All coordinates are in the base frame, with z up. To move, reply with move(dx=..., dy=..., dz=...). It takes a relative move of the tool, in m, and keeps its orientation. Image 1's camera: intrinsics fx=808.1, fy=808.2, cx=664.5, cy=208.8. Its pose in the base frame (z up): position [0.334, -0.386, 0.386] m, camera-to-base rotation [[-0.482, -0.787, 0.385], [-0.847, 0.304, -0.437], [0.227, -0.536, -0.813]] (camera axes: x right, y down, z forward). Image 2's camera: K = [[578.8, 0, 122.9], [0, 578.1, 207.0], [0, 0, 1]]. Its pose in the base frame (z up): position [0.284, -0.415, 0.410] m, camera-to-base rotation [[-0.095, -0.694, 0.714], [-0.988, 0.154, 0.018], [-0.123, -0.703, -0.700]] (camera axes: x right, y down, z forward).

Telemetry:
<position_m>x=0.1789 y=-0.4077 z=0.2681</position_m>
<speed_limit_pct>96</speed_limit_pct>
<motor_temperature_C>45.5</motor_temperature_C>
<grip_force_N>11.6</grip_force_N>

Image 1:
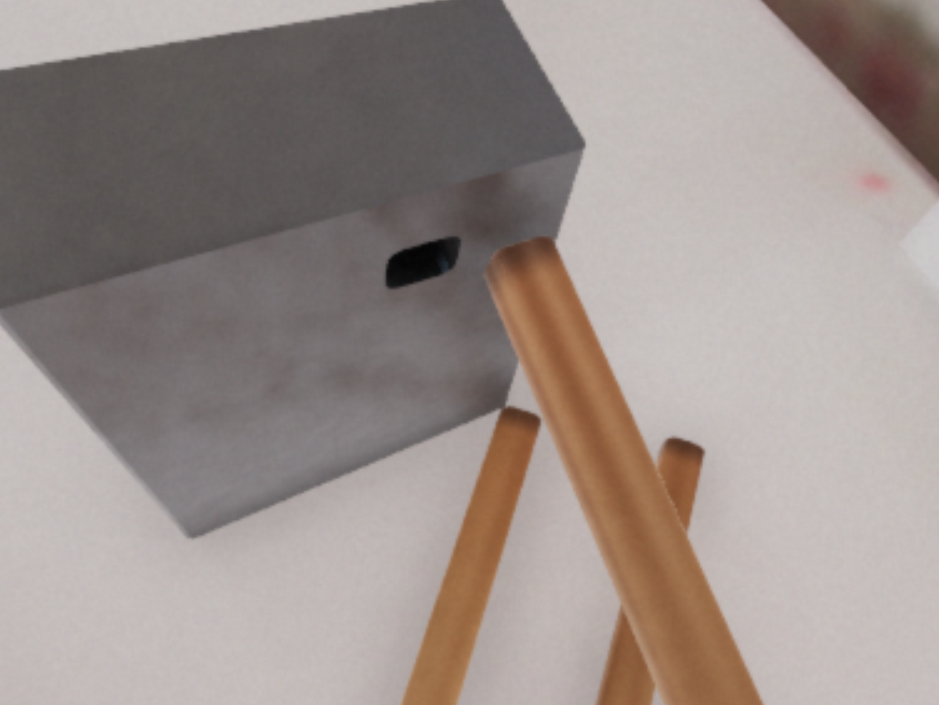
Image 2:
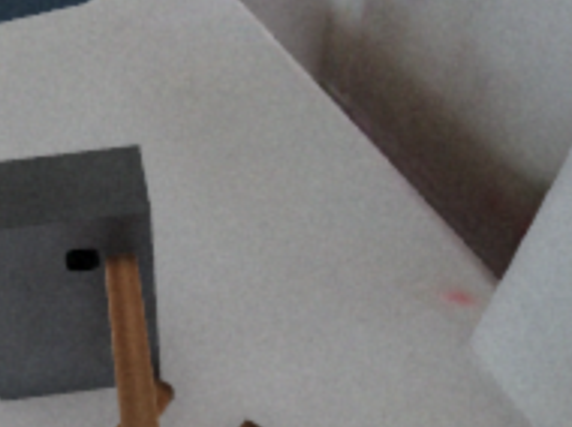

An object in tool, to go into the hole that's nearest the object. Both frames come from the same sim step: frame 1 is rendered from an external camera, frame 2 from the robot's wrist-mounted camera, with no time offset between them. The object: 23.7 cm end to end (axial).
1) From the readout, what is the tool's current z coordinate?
0.2681 m
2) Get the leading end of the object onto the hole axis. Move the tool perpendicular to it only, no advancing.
move(dx=0.0000, dy=0.0094, dz=-0.0018)
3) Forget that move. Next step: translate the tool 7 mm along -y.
move(dx=0.0000, dy=-0.0070, dz=0.0000)
